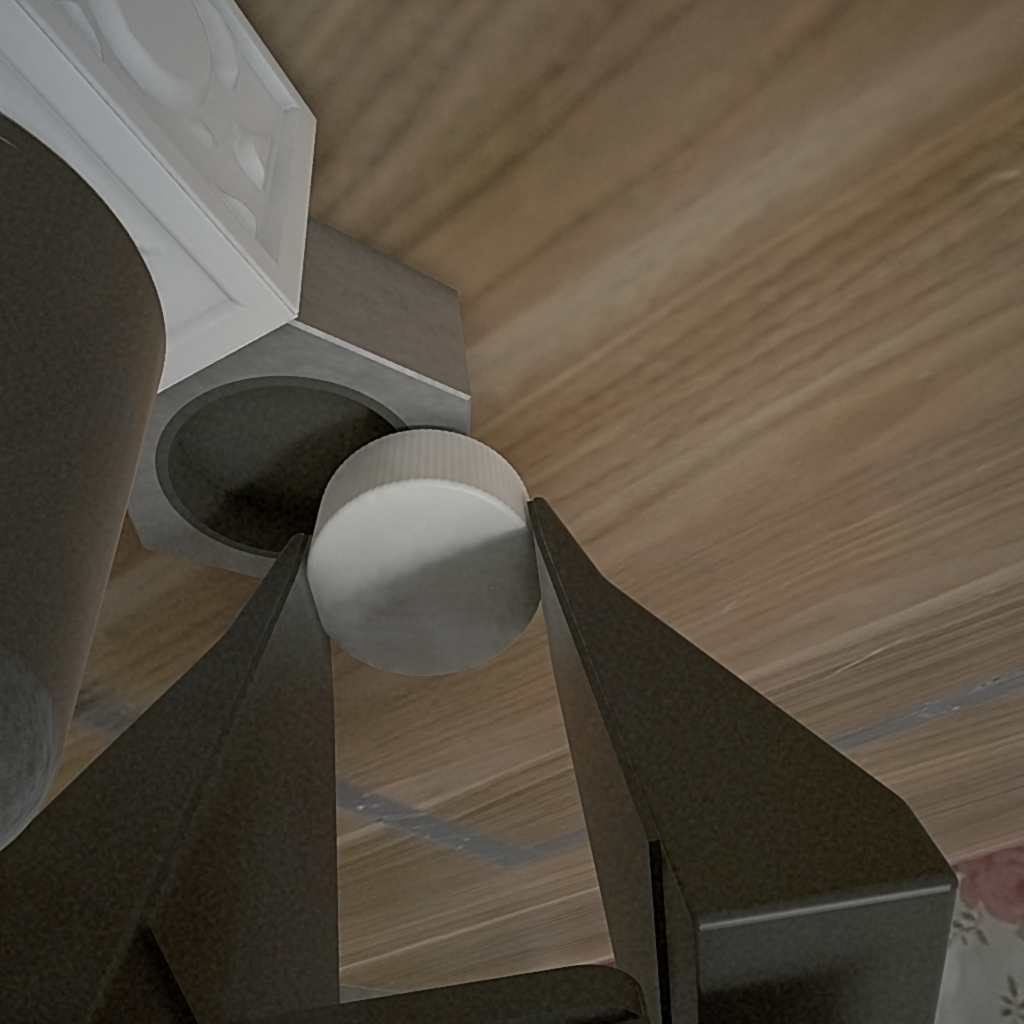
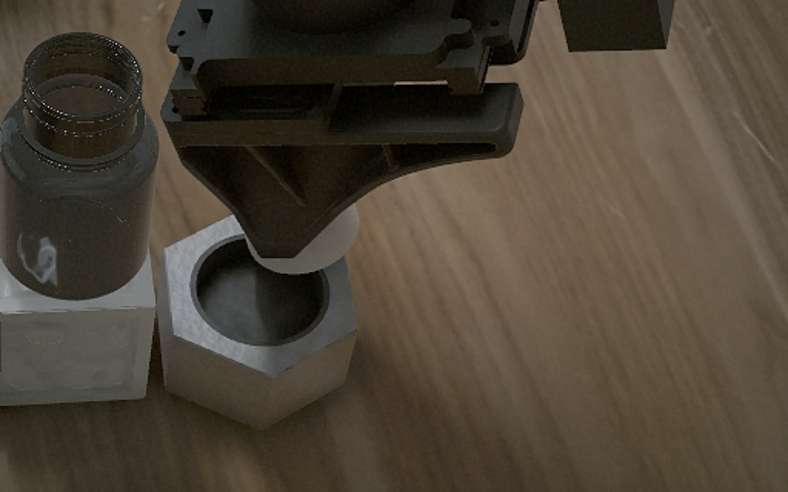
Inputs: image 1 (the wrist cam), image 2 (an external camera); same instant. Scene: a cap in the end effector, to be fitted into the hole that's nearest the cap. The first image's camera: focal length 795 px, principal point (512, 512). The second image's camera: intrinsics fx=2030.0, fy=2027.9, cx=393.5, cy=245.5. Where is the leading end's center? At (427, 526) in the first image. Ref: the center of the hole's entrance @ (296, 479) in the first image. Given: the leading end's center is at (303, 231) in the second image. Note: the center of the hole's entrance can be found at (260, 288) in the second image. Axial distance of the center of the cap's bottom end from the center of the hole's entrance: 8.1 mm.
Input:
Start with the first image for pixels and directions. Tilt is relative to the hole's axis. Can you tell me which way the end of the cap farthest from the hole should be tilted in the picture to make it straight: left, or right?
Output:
Right
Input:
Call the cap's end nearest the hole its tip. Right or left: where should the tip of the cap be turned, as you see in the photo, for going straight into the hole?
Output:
left
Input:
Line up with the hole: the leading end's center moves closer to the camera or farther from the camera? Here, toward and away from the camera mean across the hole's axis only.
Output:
Closer
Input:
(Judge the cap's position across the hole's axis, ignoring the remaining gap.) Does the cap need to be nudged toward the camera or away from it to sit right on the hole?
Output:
Toward it
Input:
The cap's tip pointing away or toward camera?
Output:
away
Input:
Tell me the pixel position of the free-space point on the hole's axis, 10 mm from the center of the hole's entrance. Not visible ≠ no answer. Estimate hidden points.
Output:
(293, 522)
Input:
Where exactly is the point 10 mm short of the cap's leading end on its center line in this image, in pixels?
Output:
(426, 557)
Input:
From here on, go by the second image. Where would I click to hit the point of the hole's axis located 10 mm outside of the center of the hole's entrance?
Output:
(263, 270)
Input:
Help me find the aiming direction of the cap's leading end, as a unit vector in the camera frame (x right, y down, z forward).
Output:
[0.16, 0.66, 0.74]
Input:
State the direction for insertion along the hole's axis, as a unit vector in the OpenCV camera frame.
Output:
[-0.16, 0.61, 0.78]
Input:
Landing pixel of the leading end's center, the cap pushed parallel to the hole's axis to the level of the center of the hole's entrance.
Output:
(300, 246)
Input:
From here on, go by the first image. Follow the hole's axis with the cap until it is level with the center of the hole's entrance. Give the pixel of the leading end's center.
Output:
(425, 492)
